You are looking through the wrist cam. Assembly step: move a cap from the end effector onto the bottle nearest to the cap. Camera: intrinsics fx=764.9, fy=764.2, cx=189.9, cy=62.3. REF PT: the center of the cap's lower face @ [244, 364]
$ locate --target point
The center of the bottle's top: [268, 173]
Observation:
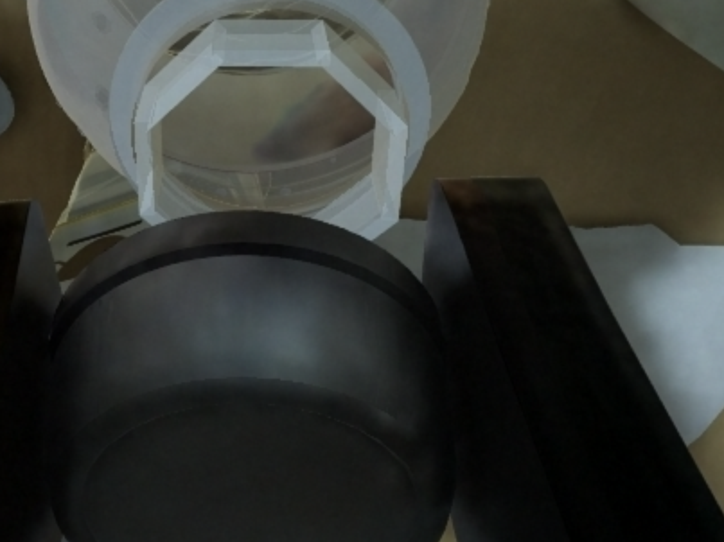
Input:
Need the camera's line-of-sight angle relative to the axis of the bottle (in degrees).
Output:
32°
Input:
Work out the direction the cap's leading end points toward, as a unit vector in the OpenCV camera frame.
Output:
[0.05, -0.48, 0.87]
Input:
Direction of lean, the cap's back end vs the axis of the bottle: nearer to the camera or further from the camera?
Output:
further
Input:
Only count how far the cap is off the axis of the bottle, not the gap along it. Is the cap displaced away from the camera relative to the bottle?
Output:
Yes
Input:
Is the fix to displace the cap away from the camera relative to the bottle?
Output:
No
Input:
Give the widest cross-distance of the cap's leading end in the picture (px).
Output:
395 px
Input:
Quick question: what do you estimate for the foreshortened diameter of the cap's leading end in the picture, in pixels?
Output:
275 px
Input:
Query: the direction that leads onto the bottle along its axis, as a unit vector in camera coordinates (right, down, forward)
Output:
[0.06, -0.41, 0.91]
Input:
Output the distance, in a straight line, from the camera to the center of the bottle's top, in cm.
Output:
6.7 cm
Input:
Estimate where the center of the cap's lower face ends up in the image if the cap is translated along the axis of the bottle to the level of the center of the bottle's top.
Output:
[244, 253]
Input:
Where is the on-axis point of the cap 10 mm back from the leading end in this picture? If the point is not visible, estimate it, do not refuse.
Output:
[246, 494]
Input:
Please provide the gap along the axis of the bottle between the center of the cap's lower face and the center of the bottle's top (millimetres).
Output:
13 mm
